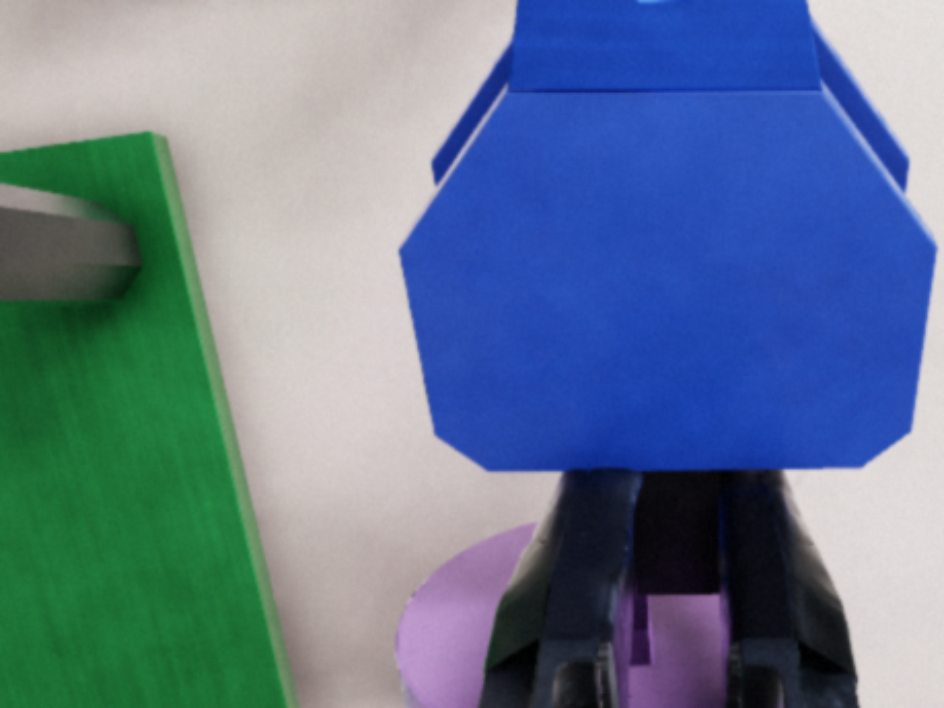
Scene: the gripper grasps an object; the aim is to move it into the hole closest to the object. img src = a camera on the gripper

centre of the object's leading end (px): (678, 538)
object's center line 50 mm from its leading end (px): (671, 241)
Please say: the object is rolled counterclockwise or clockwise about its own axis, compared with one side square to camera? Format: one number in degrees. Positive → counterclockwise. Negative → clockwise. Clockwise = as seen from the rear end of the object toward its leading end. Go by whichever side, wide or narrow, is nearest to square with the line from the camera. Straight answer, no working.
-1
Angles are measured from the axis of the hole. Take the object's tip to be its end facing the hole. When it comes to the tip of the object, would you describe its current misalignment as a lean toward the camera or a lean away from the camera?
Away
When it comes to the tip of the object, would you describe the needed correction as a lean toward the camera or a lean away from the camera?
Toward
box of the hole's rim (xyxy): [547, 561, 654, 671]
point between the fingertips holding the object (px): (677, 431)
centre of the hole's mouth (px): (600, 612)
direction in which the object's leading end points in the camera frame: [-0.01, 0.75, 0.66]
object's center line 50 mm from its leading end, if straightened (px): (671, 211)
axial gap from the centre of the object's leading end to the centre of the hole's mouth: 12.8 mm
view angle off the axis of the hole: 55°
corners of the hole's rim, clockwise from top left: (551, 566), (645, 561), (654, 664), (547, 671)
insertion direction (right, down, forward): [0.00, 0.87, 0.50]
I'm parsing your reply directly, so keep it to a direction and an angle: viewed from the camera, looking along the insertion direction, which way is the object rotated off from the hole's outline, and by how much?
clockwise 5°
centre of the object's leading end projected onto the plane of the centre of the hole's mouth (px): (680, 608)
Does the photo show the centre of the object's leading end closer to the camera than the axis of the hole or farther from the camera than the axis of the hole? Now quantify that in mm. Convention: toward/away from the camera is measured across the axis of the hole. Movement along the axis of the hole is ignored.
farther, 0.2 mm
